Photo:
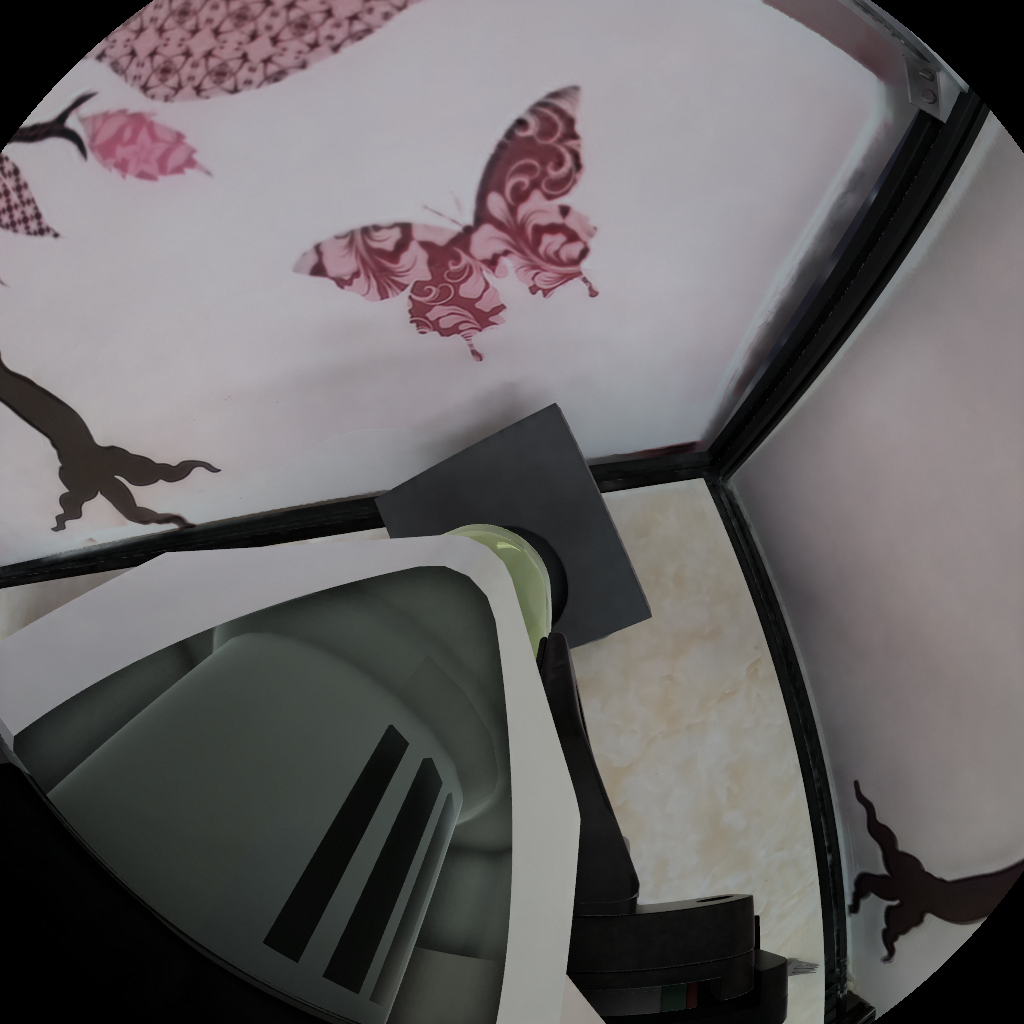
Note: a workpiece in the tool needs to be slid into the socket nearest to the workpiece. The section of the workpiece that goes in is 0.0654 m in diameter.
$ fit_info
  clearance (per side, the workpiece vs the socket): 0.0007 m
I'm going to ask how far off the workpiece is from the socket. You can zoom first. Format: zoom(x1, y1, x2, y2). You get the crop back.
zoom(370, 460, 600, 690)
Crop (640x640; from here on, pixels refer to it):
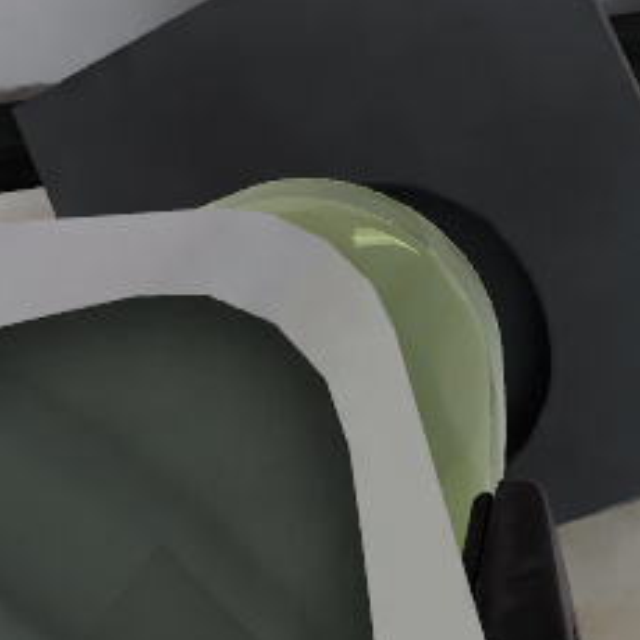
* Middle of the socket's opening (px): x=380, y=351
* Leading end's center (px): x=326, y=346
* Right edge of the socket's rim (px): x=552, y=361
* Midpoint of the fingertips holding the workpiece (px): x=453, y=532
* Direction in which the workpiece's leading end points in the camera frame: [0.22, -0.27, 0.94]
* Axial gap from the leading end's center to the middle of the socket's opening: 27 mm
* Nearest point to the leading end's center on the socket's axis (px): x=339, y=387
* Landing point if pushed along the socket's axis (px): x=368, y=314
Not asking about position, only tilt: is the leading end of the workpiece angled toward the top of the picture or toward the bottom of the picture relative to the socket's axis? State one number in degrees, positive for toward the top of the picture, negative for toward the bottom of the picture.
12
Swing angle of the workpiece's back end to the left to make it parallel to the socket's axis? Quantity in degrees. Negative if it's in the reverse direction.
2
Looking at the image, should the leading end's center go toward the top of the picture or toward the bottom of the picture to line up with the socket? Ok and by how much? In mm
7 mm down
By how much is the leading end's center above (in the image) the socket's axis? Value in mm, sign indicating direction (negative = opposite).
7
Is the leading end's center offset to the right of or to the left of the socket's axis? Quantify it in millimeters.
2 mm left
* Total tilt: 12°
